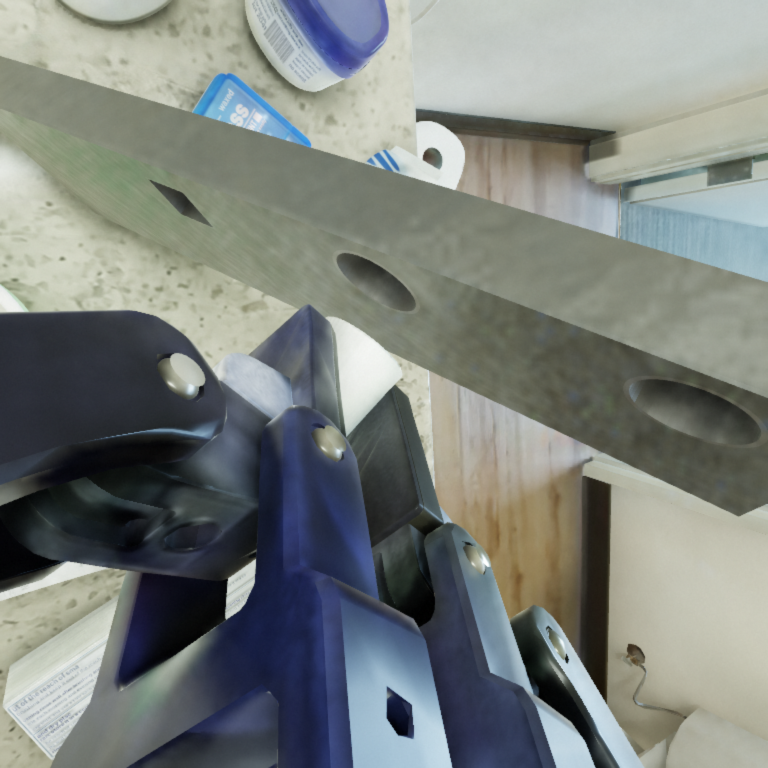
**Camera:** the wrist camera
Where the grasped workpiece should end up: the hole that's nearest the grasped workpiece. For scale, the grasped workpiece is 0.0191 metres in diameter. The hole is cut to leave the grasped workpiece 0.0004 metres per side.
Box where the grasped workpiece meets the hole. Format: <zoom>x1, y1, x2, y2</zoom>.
<zoom>290, 170, 530, 410</zoom>
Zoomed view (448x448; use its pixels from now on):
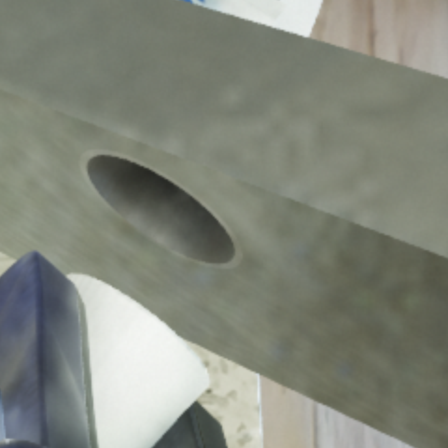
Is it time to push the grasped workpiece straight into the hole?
Not yet. Tilt the grasped workpiece's back end 5° to the right, pivoting on its leading end. Shift the grasped workpiece 5 mm to the left and 6 mm away from the viewer. Then push it straight in.
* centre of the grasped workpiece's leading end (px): (139, 328)
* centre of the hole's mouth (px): (160, 212)
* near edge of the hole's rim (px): (175, 184)
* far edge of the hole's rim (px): (147, 235)
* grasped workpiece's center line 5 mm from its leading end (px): (111, 365)
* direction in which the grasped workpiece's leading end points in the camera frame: [0.59, -0.79, 0.18]
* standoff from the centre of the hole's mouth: 14 mm
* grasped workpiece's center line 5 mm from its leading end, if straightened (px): (114, 367)
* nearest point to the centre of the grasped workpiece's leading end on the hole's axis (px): (94, 313)
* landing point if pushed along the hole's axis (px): (207, 222)
